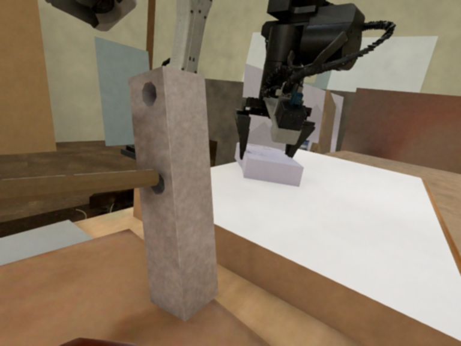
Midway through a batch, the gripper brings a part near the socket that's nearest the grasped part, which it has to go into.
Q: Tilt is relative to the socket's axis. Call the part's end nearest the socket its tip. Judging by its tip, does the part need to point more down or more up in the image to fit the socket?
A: up
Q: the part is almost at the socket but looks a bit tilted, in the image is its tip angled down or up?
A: its tip is angled down.
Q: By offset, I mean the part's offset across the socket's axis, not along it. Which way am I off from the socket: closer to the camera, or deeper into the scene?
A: Closer to the camera.
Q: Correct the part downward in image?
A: Yes
